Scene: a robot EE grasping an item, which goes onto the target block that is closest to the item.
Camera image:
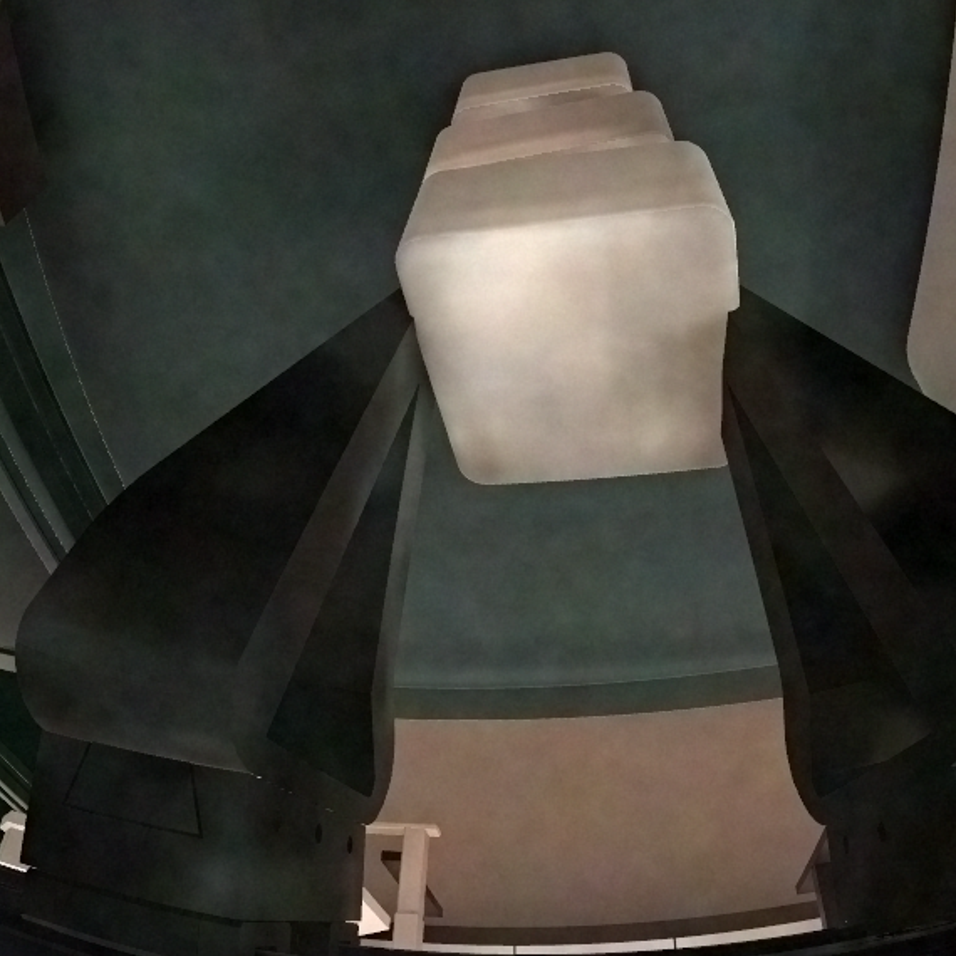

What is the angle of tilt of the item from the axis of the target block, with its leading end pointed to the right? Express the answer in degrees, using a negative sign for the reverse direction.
1

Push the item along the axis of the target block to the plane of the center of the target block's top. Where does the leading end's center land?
x=576, y=231

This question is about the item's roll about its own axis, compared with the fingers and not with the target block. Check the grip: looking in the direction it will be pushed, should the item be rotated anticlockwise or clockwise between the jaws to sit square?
It should be rotated clockwise between the jaws.

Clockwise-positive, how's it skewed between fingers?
-7°

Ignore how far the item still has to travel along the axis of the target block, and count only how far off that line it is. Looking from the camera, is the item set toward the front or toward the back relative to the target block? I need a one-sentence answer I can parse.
It is set toward the front.

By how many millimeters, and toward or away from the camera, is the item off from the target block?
5 mm toward the camera.

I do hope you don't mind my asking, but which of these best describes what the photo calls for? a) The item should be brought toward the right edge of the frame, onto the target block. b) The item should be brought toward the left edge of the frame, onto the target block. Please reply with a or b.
b

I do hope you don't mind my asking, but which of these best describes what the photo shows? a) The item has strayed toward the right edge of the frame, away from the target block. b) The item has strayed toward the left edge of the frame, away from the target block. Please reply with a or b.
a

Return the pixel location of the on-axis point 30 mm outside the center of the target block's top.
x=562, y=374

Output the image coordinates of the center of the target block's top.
x=559, y=261

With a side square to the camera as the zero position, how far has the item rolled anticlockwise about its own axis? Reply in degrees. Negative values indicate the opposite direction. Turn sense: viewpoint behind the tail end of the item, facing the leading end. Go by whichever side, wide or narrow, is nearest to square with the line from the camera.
6

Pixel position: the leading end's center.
x=579, y=281

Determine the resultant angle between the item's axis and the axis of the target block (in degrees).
2
